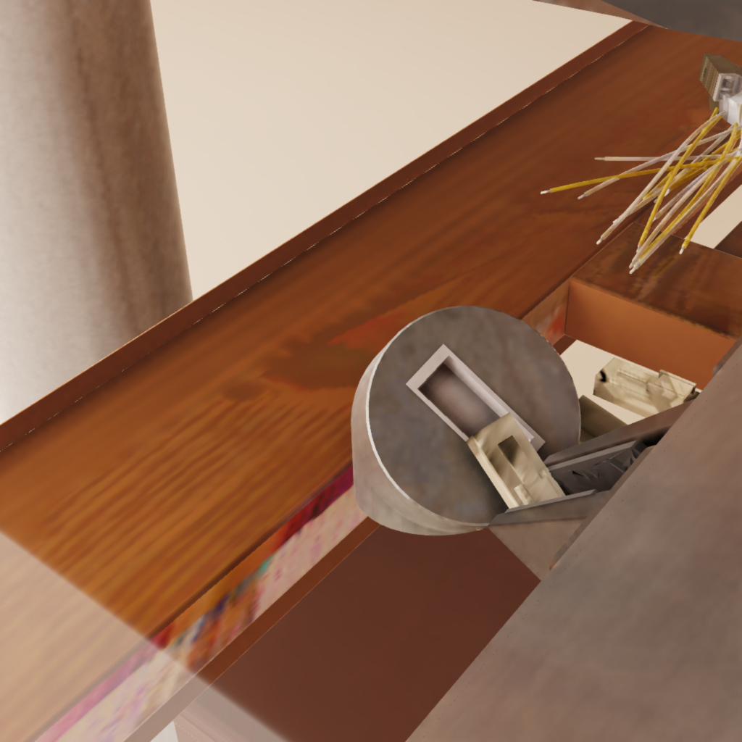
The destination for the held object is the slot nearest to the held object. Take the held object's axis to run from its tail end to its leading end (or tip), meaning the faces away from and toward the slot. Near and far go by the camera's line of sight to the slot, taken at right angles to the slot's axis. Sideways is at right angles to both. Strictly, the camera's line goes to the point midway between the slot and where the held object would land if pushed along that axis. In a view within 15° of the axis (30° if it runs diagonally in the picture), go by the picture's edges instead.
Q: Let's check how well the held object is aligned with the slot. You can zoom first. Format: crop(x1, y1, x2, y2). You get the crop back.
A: crop(332, 332, 742, 742)
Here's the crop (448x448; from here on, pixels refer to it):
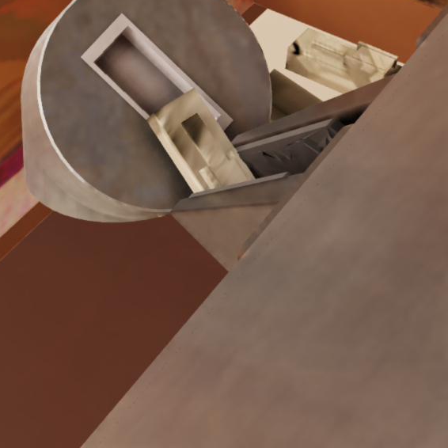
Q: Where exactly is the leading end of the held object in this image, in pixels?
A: (201, 161)
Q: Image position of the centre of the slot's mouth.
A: (157, 88)
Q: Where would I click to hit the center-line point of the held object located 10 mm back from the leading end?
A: (213, 152)
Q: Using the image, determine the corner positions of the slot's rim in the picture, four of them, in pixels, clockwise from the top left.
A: (127, 25), (220, 114), (187, 152), (93, 62)
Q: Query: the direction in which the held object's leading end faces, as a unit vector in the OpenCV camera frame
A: [-0.14, 0.27, 0.95]
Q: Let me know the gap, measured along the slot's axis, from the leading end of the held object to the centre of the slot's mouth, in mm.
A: 6.5 mm
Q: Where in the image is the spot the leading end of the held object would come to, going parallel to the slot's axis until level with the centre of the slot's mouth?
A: (191, 164)
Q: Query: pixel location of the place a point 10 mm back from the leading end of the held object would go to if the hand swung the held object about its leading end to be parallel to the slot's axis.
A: (217, 155)
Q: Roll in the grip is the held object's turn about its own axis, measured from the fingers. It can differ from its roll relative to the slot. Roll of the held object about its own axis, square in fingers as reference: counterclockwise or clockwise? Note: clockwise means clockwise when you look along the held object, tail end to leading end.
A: Clockwise
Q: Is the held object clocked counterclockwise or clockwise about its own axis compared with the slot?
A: Clockwise
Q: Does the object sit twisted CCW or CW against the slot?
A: It sits twisted 15° CW.
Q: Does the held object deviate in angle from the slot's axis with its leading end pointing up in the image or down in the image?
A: Down
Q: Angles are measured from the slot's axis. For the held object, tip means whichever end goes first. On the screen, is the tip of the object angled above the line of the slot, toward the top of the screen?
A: No
